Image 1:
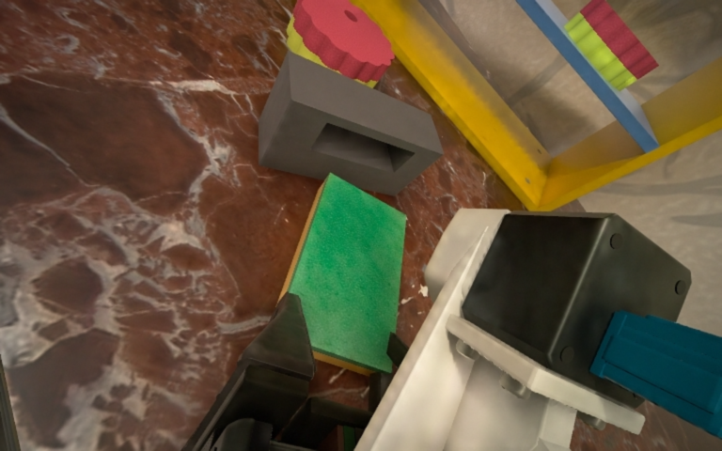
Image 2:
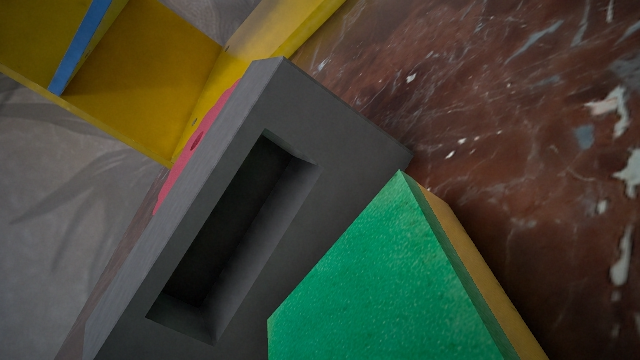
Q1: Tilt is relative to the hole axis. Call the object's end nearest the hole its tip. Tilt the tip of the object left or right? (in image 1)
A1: Left

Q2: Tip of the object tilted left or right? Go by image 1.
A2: Right

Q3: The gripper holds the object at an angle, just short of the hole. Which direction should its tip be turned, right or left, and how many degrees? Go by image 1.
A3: Left, 16 degrees

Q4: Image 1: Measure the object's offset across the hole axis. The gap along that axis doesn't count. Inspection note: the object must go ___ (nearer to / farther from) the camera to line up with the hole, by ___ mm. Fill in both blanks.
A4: Nearer to, 32.7 mm

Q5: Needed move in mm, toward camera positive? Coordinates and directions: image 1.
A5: 32.7 mm

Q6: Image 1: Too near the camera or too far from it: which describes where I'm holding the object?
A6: Too far from it.

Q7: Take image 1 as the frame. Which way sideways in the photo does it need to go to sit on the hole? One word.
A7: right

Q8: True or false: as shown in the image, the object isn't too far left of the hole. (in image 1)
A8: False

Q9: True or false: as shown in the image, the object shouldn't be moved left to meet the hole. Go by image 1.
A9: True

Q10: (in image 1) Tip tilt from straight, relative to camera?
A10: 15° away from the camera.

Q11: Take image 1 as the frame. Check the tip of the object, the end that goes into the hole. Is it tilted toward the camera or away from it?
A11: Away from it
